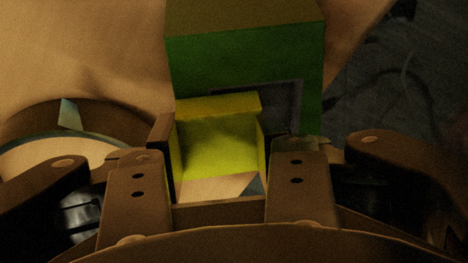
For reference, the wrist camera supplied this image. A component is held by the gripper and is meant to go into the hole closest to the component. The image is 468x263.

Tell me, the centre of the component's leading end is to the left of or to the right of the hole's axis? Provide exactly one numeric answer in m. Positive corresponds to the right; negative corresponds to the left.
-0.014
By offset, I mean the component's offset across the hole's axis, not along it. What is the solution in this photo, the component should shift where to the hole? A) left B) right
B
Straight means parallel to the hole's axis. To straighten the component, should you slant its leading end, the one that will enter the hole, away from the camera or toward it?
toward
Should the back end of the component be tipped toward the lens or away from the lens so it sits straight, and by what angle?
Away from the lens, 5°
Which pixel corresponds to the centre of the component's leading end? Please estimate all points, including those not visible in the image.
[217, 125]
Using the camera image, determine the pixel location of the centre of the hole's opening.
[254, 118]
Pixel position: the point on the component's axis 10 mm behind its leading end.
[218, 140]
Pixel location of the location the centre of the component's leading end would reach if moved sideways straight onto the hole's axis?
[255, 122]
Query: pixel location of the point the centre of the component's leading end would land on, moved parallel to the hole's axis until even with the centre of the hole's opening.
[217, 122]
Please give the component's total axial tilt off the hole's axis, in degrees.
5 degrees
